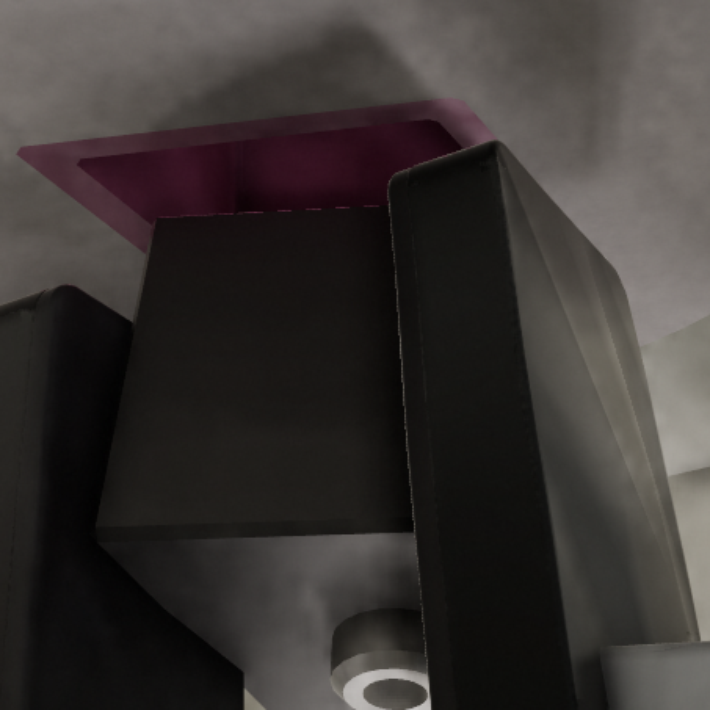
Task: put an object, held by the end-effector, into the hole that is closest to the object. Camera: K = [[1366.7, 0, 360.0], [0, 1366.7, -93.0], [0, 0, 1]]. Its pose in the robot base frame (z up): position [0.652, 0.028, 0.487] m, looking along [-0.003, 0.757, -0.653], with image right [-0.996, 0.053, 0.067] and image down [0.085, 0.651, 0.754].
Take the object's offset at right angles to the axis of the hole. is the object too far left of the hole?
no
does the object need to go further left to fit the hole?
yes
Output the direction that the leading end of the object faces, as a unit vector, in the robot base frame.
[-0.08, 0.24, -0.97]
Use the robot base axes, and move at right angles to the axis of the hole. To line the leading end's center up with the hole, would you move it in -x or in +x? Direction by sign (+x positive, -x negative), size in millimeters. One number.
4.3
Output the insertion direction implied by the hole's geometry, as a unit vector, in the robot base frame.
[0.00, 0.00, -1.00]
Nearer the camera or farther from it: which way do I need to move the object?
Nearer the camera.
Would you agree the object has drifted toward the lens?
No
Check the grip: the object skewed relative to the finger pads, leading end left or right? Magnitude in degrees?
1° left
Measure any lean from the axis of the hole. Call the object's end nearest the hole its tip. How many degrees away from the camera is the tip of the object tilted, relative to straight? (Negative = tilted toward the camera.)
14°
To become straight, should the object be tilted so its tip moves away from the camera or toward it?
It should be tilted so its tip moves toward the camera.
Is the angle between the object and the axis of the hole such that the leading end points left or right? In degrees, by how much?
5° right
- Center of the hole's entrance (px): (333, 209)
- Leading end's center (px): (395, 298)
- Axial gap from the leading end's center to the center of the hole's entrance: 7.1 mm
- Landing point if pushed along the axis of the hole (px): (388, 215)
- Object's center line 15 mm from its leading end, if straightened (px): (413, 501)
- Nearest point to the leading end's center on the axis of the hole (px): (338, 293)
